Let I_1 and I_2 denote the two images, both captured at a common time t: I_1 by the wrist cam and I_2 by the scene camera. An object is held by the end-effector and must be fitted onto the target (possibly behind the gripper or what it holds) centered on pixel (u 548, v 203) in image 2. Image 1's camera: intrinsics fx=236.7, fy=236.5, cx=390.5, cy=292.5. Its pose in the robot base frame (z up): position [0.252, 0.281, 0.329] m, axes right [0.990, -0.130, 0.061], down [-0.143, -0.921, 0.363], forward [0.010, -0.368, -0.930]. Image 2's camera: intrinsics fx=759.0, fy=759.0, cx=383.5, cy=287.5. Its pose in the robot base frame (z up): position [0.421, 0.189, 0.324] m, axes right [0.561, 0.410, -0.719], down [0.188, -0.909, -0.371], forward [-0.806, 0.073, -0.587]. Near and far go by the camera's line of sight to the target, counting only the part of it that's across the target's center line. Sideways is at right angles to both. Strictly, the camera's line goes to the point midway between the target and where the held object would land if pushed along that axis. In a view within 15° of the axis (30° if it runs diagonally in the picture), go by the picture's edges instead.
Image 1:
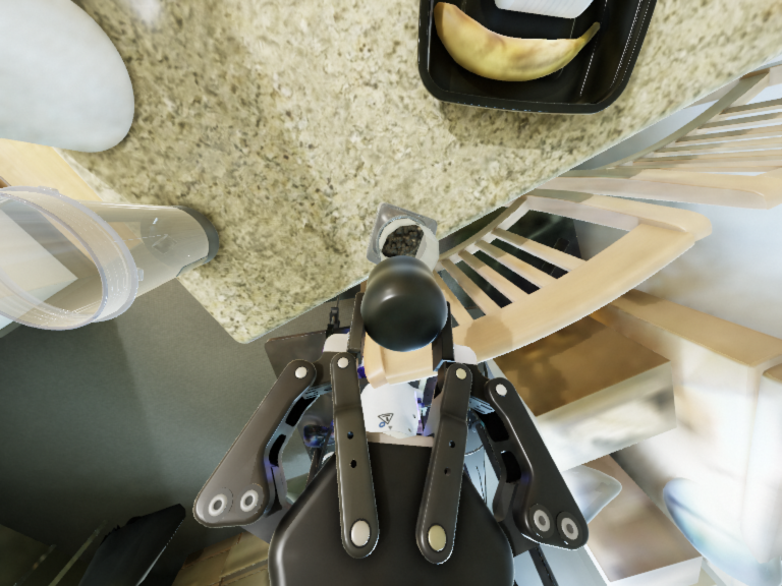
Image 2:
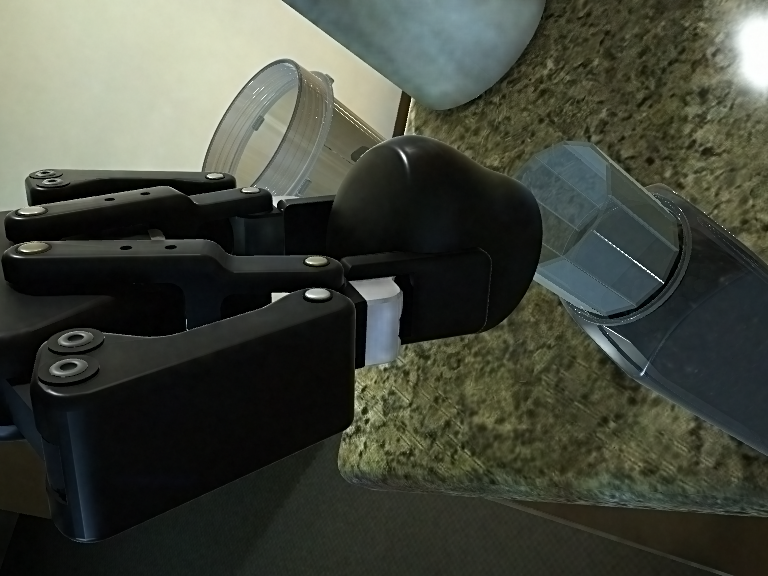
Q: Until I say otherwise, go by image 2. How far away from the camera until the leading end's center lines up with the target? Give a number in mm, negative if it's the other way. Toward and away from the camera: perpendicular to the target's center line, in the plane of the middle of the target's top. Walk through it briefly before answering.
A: Image 2: leading end at (482, 255), target at (548, 203)
Image 1: leading end at (401, 287), target at (409, 253)
Let g be the gap along the axis, d the offset away from image 2's camera, and s the offset downward in image 2
s ≈ 22.4 mm
In image 2 it looks 6.1 mm out along the axis: 0.73 g + 0.68 d - 0.05 s = 6.1
In image 1 it looks 15.8 mm out along the axis: 0.25 g - 0.66 d + 0.71 s = 15.8
Solving: g = 7.2 mm, d = 2.9 mm
Answer: -2.9
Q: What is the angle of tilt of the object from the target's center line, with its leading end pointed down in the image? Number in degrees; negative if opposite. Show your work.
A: Leading end at (482, 255)
30 mm back along its center line: (398, 225)
If it were straight, that would be at (408, 209)
The difference has a component of 19.0 px down in the image
At about 3.81 px/mm, that's 19.0 / 3.81 = 5.0 mm
Its back end leans asin(5.0 / 30) = 10° that way, so its leading end points up in the image
Answer: -10
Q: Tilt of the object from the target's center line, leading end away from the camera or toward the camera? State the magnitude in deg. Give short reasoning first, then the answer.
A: Leading end at (482, 255)
30 mm back along its center line: (398, 225)
If it were straight, that would be at (408, 209)
The difference has a component of 1.1 px away from the camera
At about 2.18 px/mm, that's 1.1 / 2.18 = 0.5 mm
Its back end leans asin(0.5 / 30) = 1° that way, so its leading end points toward the camera
Answer: 1° toward
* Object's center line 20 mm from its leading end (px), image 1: (402, 304)
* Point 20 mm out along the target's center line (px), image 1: (414, 260)
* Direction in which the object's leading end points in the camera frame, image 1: [-0.02, -0.51, 0.86]
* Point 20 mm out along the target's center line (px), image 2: (504, 171)
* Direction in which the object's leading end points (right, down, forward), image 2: [0.81, 0.24, 0.54]
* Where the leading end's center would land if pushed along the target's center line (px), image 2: (497, 264)
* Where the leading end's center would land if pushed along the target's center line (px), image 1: (399, 284)
